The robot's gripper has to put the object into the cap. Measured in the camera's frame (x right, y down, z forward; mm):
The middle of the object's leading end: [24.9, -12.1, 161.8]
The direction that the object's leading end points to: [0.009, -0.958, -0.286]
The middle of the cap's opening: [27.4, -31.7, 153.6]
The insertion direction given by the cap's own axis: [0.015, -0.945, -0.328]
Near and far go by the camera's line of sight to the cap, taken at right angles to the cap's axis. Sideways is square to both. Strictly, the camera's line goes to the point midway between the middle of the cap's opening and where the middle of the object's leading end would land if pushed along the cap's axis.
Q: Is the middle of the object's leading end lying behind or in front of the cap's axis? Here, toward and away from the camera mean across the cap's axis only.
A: behind
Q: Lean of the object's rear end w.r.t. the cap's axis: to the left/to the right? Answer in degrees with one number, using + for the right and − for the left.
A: +1
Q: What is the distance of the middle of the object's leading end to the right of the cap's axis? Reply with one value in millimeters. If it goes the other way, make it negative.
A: -2.4
